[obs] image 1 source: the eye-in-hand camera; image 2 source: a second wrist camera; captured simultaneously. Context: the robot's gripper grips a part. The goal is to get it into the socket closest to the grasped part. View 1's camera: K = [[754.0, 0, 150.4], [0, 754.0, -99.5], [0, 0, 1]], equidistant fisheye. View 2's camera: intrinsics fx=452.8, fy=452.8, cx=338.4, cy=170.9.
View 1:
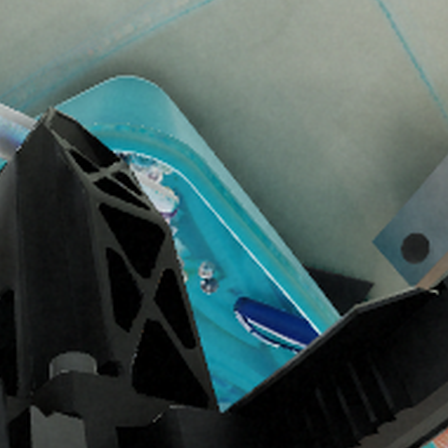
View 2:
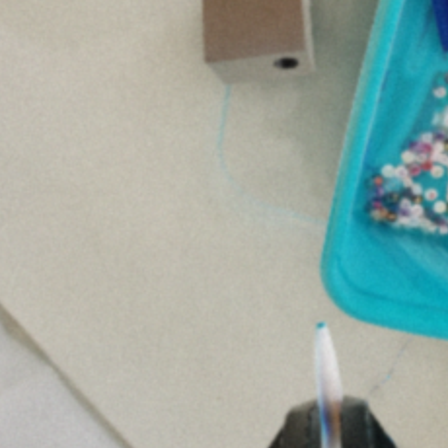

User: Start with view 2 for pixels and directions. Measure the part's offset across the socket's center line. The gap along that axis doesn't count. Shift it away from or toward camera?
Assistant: Toward
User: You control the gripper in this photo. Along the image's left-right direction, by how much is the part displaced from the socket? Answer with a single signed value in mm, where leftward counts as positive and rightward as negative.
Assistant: -5.8 mm
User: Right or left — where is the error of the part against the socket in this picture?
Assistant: Right
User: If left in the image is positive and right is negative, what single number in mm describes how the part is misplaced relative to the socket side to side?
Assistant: -5.8 mm
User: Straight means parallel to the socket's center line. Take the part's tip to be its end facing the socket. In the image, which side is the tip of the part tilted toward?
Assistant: Left
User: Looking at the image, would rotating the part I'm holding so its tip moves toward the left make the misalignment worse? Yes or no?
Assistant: Yes
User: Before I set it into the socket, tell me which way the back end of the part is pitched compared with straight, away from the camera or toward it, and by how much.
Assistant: Away from the camera by 13°
